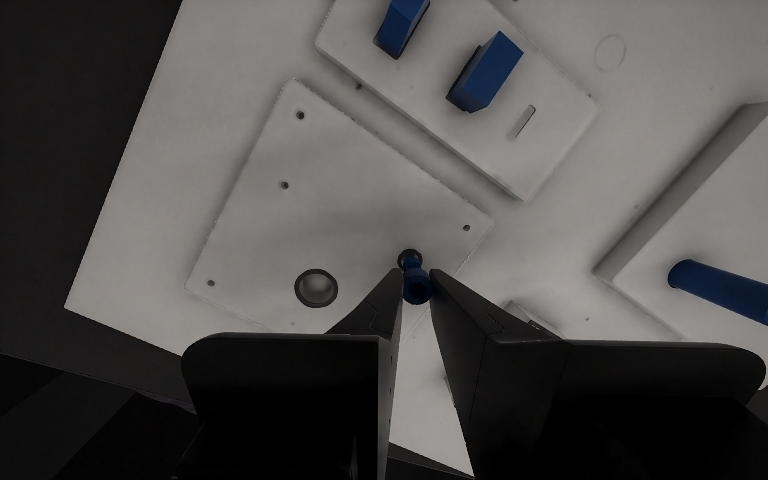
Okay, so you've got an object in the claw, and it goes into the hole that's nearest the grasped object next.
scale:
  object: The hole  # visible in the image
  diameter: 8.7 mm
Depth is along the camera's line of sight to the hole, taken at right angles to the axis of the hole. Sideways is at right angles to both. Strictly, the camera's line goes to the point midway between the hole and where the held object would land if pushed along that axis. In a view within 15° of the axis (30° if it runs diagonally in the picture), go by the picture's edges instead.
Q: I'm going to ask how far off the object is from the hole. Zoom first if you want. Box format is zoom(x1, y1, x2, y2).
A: zoom(360, 210, 460, 310)
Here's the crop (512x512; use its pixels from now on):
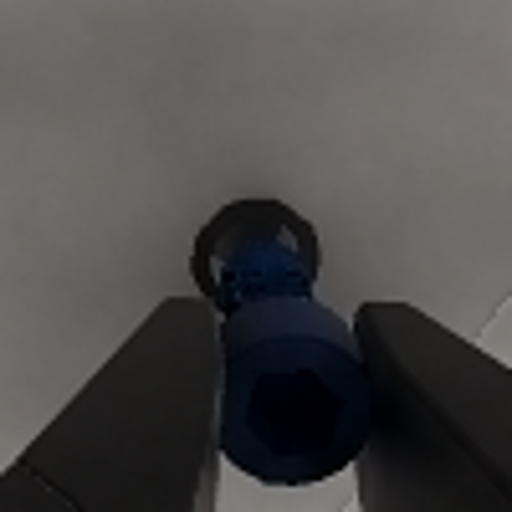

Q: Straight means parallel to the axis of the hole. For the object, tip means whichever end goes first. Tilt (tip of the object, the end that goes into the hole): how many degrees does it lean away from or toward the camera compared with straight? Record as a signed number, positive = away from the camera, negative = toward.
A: 3°

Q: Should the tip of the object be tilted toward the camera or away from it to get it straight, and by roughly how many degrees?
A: Toward the camera, 3°

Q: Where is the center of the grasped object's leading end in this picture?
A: (261, 276)

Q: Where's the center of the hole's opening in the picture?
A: (256, 260)

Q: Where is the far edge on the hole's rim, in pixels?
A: (272, 298)

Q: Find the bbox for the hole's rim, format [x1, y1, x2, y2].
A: [211, 218, 300, 301]

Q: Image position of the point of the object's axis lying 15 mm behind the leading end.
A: (276, 339)

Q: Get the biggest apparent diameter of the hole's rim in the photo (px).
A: 90 px

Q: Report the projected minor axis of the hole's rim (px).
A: 82 px

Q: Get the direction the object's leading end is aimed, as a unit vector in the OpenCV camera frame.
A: [0.02, -0.27, 0.96]

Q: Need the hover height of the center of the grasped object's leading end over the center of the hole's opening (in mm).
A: 3 mm

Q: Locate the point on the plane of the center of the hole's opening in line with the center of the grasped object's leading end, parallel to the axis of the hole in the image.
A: (256, 263)
